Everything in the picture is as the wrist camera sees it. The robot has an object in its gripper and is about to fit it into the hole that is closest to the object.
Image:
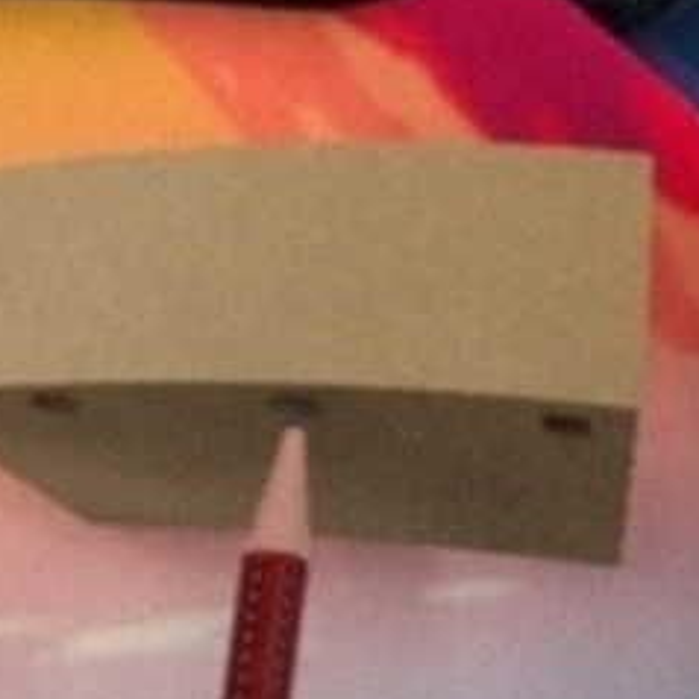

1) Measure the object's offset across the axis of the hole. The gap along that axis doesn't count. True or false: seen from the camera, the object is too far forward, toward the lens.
True

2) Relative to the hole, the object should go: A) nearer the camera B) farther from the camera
B

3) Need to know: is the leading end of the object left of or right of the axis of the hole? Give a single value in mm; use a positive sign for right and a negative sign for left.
0

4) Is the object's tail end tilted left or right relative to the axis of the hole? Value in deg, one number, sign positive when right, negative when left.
0
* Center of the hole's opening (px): (296,405)
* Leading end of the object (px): (299,397)
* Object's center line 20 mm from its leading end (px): (274,567)
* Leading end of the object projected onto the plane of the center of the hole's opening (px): (301,383)
